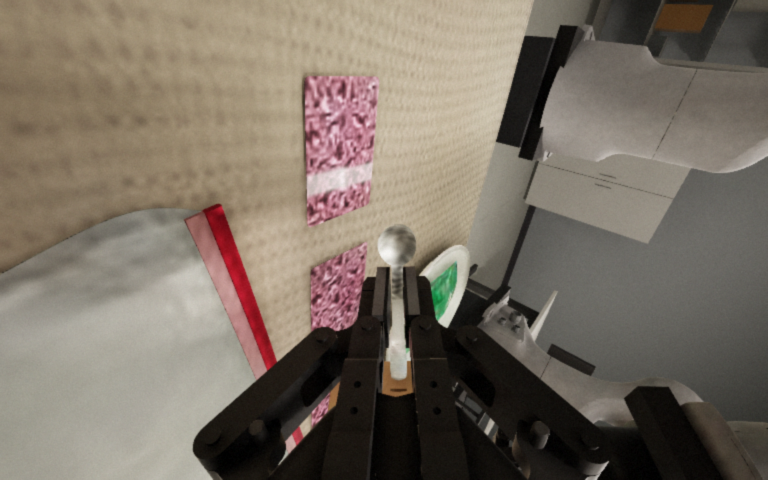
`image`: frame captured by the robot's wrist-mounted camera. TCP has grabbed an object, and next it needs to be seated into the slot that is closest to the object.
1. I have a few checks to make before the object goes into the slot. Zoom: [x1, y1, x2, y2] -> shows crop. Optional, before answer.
[340, 300, 440, 400]
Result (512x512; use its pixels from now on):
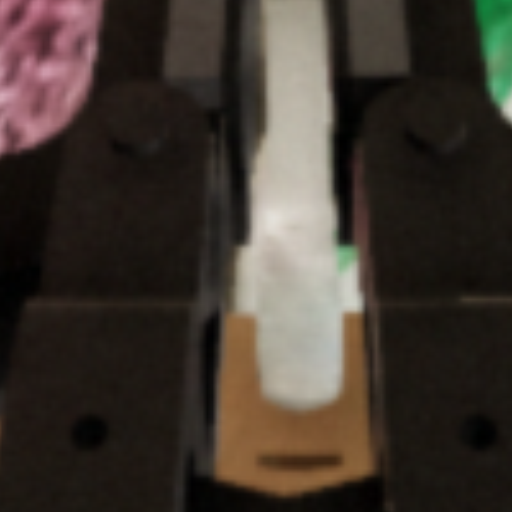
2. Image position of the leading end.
(300,406)
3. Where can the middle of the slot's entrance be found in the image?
(299,462)
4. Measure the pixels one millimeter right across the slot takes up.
6.0
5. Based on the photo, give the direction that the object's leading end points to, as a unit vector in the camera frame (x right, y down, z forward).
[0.04, 0.67, 0.74]
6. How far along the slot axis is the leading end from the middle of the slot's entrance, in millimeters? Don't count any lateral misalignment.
11.5 mm
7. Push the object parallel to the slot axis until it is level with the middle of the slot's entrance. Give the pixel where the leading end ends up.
(302,439)
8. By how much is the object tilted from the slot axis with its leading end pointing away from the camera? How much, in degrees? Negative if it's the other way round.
7
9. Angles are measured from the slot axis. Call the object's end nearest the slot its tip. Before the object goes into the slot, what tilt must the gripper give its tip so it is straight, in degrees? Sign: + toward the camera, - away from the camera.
+7°
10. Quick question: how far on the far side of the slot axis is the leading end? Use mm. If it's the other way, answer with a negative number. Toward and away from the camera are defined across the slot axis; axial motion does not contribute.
3.7
